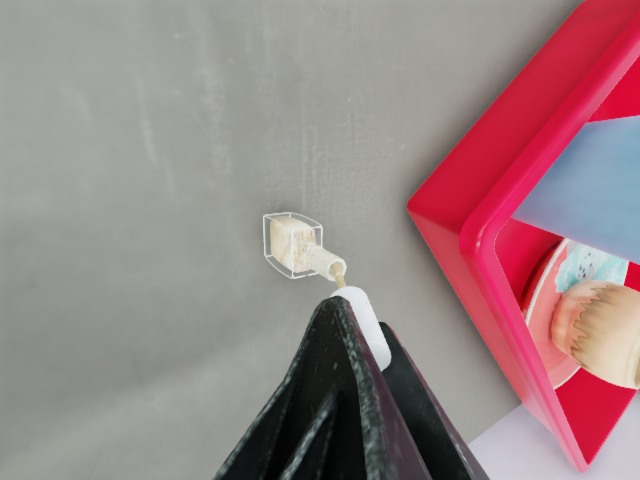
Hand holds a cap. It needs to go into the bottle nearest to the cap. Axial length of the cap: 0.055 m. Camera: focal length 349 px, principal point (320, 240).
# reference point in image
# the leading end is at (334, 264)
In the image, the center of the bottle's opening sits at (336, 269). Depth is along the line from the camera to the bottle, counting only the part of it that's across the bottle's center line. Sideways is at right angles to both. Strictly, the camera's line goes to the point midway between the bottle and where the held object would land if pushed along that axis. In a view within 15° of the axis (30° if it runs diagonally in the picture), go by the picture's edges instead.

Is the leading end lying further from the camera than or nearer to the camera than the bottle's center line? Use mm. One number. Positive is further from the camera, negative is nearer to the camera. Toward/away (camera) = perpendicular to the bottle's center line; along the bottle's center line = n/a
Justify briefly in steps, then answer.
Leading end at (334, 264), bottle at (336, 269)
Gap along the axis ≈ 4.1 mm
Pushed straight in, it lands at (329, 261)
Its miss has a component of 9.8 px nearer to the camera
Scale that way ≈ 1.75 px/mm
Offset = 9.8 / 1.75 = 5.6 mm
Final answer: -5.6
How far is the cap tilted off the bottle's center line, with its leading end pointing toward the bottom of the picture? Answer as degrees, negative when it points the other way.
-21
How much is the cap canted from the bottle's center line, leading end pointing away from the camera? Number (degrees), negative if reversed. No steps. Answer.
13
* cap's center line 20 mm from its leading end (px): (343, 291)
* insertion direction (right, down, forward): [-0.51, -0.26, 0.82]
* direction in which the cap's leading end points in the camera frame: [-0.13, -0.46, 0.88]
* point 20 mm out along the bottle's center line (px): (363, 286)
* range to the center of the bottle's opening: 15.7 cm
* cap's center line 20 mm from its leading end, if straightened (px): (363, 281)
